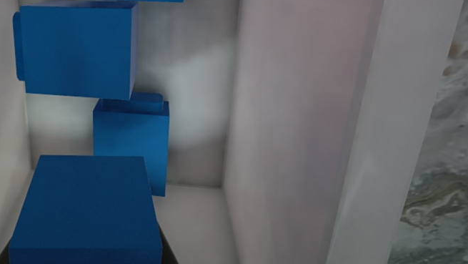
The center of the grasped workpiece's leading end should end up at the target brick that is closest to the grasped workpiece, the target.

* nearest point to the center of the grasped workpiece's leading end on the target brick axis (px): [118, 211]
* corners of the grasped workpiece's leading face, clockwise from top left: [40, 154], [143, 155], [136, 251], [44, 251]
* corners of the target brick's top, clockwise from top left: [92, 110], [170, 115], [165, 197], [93, 189]
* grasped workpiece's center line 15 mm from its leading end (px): [89, 247]
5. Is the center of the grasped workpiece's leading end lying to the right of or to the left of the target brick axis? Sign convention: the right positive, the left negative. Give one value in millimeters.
-9.0
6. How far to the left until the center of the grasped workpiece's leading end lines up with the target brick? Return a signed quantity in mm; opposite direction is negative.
-9.0
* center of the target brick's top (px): [129, 154]
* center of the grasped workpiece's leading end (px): [91, 206]
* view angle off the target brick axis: 33 degrees
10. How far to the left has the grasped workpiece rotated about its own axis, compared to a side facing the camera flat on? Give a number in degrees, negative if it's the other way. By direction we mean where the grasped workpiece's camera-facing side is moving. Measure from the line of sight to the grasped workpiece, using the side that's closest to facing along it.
2
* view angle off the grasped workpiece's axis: 43 degrees
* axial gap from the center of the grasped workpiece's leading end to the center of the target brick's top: 32.8 mm
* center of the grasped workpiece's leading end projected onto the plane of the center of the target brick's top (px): [108, 151]
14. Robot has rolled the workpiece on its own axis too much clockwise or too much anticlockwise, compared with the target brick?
clockwise
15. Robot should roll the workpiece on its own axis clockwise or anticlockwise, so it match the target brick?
anticlockwise
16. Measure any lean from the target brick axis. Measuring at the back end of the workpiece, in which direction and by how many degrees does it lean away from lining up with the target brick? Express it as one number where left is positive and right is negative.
-11°
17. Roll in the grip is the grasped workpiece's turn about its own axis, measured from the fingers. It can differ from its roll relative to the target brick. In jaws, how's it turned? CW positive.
+2°
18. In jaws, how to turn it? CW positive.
-2°
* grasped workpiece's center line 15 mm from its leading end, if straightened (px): [79, 245]
